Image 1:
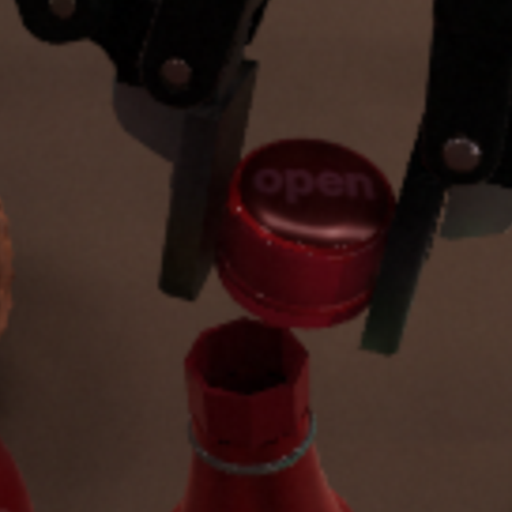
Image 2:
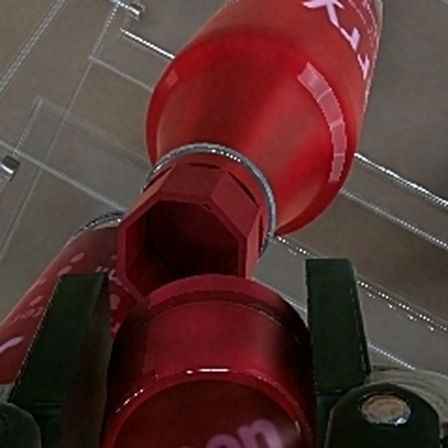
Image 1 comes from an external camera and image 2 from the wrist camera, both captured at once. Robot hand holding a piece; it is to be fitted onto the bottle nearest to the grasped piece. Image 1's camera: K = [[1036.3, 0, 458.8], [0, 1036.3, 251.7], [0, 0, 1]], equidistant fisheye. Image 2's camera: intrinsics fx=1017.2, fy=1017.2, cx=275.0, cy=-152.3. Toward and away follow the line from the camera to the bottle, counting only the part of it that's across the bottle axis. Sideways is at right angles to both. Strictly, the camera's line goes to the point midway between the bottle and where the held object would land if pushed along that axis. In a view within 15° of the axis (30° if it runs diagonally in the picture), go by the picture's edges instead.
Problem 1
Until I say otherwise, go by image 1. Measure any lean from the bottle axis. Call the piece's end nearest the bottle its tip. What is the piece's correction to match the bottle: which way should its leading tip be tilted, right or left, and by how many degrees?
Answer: Right, 7.6 degrees
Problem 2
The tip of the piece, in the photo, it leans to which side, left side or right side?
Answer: left
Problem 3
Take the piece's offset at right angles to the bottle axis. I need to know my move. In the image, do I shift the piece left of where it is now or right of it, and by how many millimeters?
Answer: Left of it, 10.2 mm
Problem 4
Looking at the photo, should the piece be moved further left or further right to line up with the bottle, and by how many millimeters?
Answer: Further left, 10.2 mm
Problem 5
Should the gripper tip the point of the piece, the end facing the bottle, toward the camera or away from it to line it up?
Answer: Toward the camera
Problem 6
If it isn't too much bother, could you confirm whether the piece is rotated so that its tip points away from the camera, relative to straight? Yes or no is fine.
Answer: Yes
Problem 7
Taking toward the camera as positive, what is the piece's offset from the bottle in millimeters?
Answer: 5.7 mm
